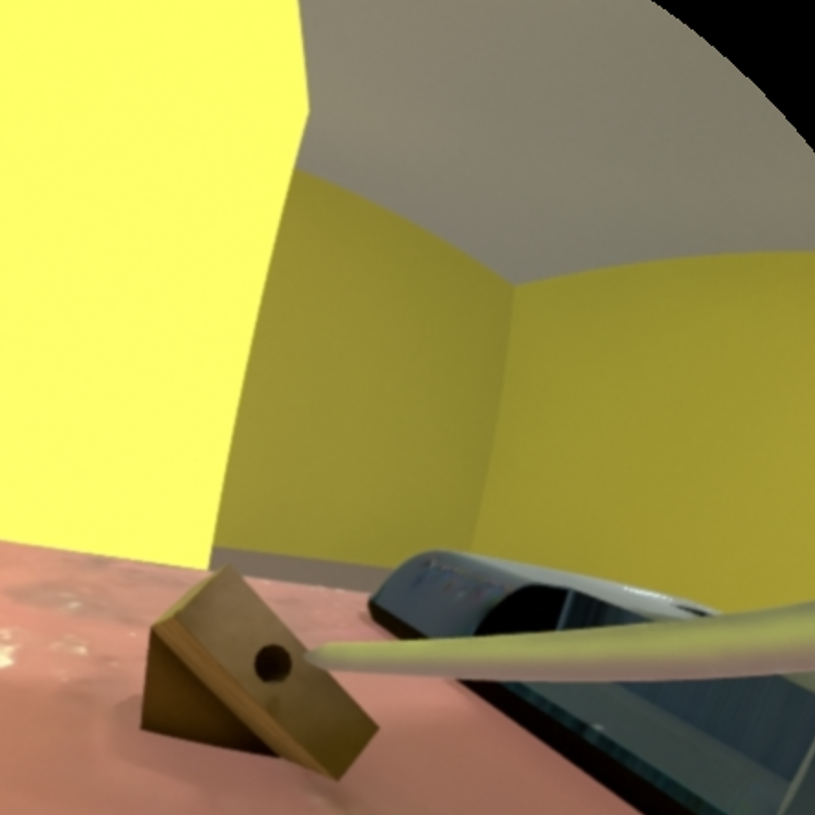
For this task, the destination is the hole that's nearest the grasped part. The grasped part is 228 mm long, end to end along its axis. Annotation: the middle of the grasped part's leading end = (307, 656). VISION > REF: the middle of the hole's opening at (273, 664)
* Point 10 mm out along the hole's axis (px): (297, 664)
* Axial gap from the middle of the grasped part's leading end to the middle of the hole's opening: 0.0084 m
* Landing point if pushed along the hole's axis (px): (286, 657)
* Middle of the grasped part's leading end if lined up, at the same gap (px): (293, 664)

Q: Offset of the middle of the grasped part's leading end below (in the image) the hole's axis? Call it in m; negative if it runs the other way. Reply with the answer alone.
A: -0.0013

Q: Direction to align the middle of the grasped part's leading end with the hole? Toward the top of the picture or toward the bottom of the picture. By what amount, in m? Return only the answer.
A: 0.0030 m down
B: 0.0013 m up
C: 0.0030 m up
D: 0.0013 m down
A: D

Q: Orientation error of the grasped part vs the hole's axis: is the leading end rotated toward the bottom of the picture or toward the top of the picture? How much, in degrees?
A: Up, 2 deg

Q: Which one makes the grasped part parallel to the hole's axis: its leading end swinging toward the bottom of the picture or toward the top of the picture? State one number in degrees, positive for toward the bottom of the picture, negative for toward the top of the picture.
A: 2

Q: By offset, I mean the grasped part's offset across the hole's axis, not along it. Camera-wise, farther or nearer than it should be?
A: Farther

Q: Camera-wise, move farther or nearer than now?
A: Nearer

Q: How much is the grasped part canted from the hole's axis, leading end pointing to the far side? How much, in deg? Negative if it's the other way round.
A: 0
